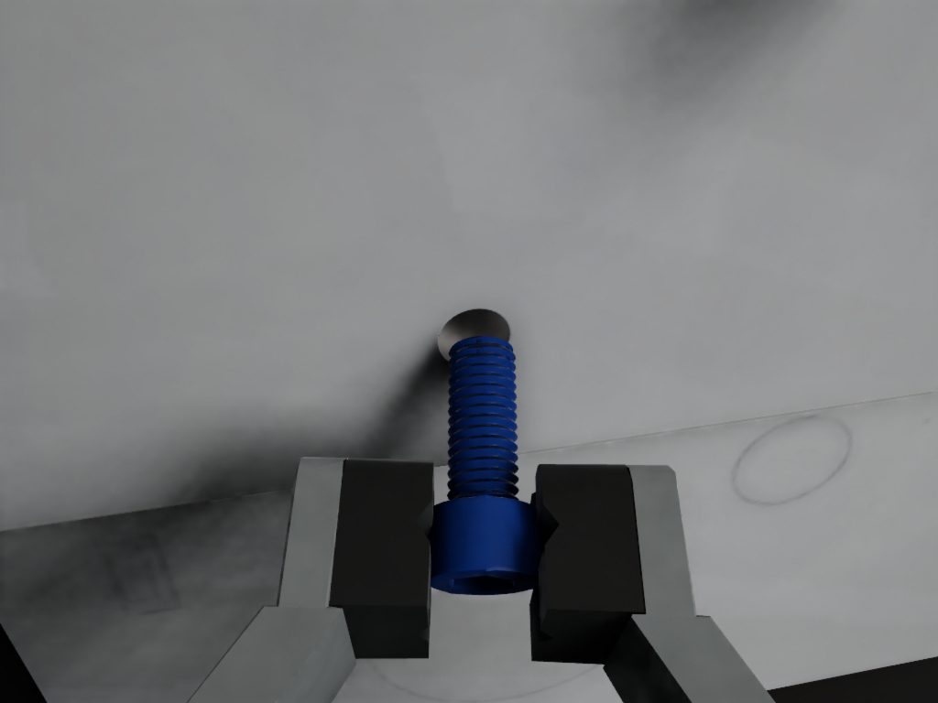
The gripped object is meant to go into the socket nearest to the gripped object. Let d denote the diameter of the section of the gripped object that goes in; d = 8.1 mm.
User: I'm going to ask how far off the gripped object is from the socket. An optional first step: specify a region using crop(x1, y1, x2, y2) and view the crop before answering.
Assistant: crop(320, 190, 730, 600)
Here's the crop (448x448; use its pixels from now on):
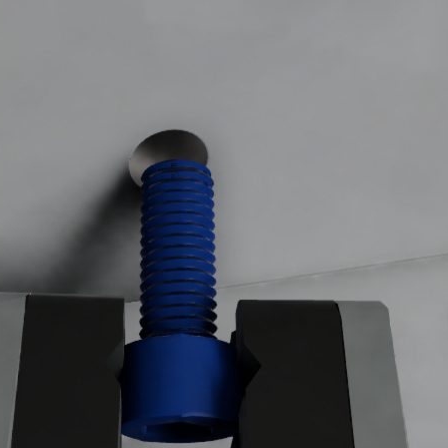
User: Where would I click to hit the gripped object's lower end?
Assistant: [177, 176]
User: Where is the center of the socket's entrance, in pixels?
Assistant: [168, 162]
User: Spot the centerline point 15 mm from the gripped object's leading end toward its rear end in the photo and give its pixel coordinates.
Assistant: [178, 303]
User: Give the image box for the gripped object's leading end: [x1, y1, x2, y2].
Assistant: [141, 159, 213, 192]
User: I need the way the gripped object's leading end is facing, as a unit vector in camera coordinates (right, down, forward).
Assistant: [0.00, -0.89, 0.45]
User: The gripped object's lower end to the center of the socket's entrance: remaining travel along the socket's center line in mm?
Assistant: 3 mm
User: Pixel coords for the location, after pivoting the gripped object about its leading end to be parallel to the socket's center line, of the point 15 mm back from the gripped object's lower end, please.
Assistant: [208, 269]
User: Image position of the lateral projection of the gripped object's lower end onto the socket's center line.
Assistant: [174, 178]
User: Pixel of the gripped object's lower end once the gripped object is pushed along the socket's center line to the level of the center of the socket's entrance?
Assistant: [172, 160]
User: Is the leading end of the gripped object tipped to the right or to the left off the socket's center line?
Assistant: right
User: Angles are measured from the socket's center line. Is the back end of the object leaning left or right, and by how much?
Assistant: Left, 16°
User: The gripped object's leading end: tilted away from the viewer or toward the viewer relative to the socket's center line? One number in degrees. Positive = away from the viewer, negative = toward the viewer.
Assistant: -21
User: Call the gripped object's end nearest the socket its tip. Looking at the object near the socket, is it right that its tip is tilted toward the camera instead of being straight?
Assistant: Yes
